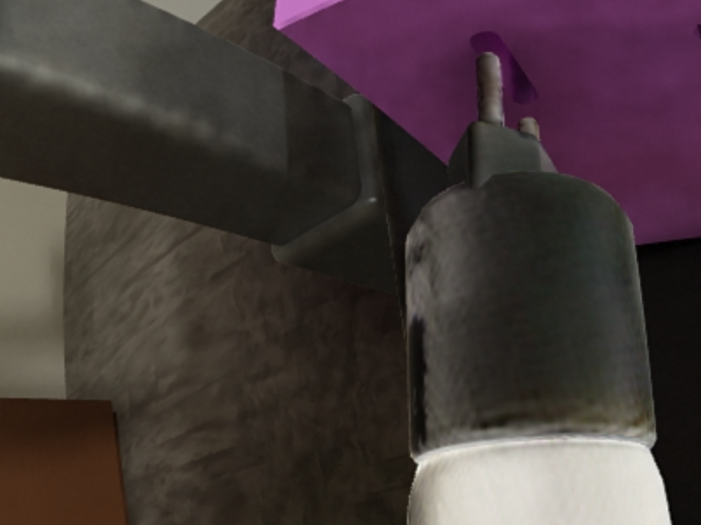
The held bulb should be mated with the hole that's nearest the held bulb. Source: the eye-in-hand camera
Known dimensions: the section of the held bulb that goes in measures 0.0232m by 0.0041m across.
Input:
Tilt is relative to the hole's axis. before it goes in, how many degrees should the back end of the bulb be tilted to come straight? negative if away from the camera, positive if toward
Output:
-8°
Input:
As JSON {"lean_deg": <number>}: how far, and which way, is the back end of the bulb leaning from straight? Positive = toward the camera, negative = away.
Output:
{"lean_deg": 8}
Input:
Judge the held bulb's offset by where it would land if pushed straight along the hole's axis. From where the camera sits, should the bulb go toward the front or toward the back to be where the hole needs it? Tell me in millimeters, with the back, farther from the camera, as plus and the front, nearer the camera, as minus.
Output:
-2.8 mm
